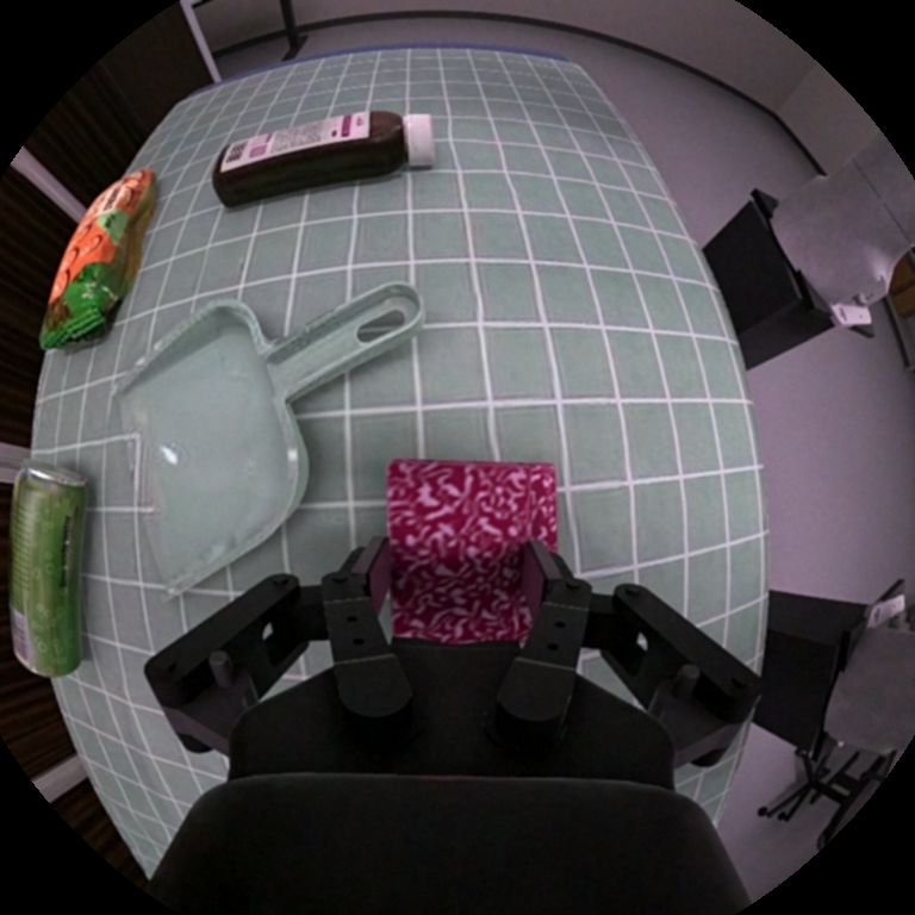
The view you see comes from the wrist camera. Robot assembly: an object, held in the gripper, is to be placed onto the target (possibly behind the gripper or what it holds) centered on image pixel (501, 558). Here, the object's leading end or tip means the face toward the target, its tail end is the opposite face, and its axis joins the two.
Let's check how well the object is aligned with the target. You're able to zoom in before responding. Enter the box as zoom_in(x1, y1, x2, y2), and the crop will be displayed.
zoom_in(290, 450, 610, 770)
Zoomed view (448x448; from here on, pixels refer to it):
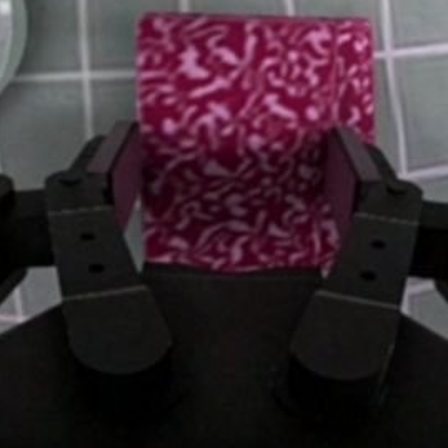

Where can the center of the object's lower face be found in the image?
(234, 160)

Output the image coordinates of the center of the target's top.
(296, 152)

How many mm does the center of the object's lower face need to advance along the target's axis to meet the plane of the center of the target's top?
Can't tell exactly from nearly end-on: probably 2 to 20 mm. A side view would help.

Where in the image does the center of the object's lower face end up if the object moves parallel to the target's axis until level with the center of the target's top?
(230, 152)

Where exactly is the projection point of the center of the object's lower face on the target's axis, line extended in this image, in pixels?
(307, 159)

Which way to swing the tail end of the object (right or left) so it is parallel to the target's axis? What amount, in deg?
right, 4 degrees

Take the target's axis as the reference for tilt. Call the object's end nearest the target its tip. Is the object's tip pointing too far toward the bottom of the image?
No

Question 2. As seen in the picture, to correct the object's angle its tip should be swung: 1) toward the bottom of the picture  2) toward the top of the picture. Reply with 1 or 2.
1

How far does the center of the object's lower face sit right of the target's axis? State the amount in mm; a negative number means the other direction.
-22.3

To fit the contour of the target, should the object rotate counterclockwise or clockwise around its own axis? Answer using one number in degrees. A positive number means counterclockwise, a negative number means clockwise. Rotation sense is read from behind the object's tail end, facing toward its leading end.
+1
